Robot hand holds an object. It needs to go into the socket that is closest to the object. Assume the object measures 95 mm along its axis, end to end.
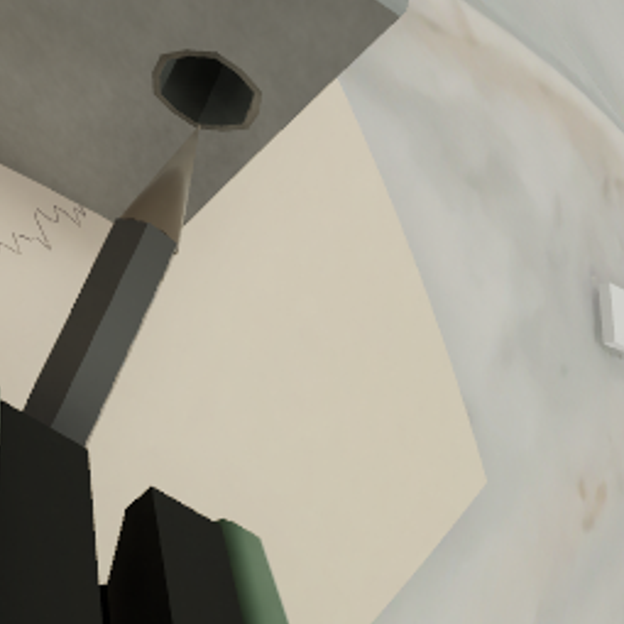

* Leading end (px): (200,124)
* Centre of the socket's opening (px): (205,92)
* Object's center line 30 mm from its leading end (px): (80,375)
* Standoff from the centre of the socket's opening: 3.0 mm
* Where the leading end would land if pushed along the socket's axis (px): (209,104)
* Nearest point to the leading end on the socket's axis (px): (196,111)

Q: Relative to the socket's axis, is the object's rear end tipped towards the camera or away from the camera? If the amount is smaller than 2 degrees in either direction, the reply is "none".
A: Away

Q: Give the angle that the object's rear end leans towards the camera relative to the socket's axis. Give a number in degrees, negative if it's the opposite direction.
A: -4

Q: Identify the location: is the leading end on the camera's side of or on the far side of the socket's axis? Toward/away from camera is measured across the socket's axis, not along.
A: Far side

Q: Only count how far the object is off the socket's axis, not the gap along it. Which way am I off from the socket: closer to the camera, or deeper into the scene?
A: Deeper into the scene.
